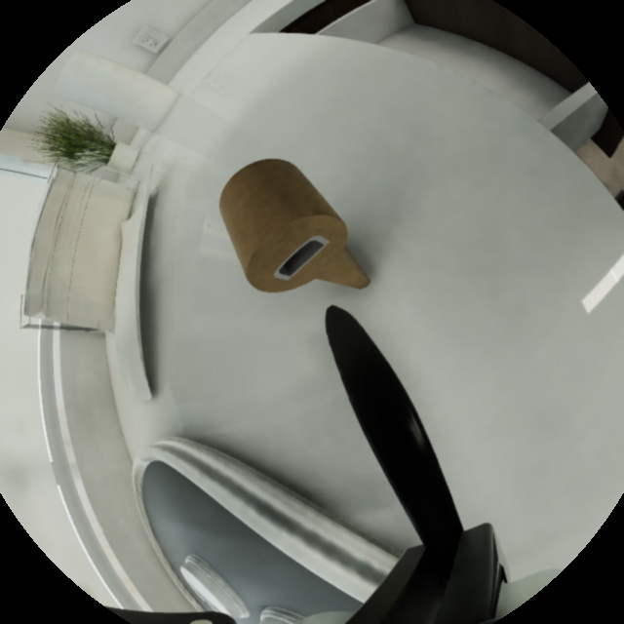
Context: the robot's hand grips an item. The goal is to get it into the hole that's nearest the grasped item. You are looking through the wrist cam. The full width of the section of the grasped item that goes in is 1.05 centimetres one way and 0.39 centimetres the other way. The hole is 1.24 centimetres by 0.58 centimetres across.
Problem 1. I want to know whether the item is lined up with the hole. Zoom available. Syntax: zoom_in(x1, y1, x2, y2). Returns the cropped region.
zoom_in(200, 180, 450, 430)
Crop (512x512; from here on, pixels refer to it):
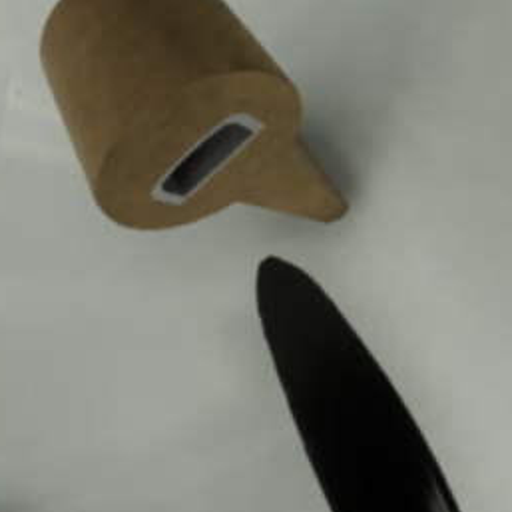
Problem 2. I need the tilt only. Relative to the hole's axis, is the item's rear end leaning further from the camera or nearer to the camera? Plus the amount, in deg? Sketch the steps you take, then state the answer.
Leading end at [266, 259]
30 mm back along its center line: [385, 482]
If it were straight, that would be at [390, 479]
The difference has a component of 1.0 px nearer to the camera
At about 1.26 px/mm, that's 1.0 / 1.26 = 0.8 mm
Its rear end leans asin(0.8 / 30) = 2° that way, so its leading end points further from the camera
Answer: nearer, 2°
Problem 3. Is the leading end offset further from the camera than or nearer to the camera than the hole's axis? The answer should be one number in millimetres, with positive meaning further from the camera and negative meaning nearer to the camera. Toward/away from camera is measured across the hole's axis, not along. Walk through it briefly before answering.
Leading end at [266, 259], hole at [204, 160]
Gap along the axis ≈ 11.8 mm
Pushed straight in, it lands at [224, 187]
Its miss has a component of 33.2 px further from the camera
Scale that way ≈ 4.11 px/mm
Offset = 33.2 / 4.11 = 8.1 mm
Answer: 8.1
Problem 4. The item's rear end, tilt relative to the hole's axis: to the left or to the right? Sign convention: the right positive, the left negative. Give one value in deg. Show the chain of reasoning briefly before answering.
Leading end at [266, 259]
30 mm back along its center line: [385, 482]
If it were straight, that would be at [390, 479]
The difference has a component of 5.9 px to the left
At about 8.98 px/mm, that's 5.9 / 8.98 = 0.7 mm
Its rear end leans asin(0.7 / 30) = 1° that way, so its leading end points to the right
Answer: -1
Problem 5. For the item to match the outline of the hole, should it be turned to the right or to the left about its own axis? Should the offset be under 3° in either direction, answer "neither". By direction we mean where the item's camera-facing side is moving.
left
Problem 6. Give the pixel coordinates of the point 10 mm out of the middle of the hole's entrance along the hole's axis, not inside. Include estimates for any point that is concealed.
[243, 226]
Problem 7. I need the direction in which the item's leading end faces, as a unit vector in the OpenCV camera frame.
[-0.42, -0.82, 0.38]
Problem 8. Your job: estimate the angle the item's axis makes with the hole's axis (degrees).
2°
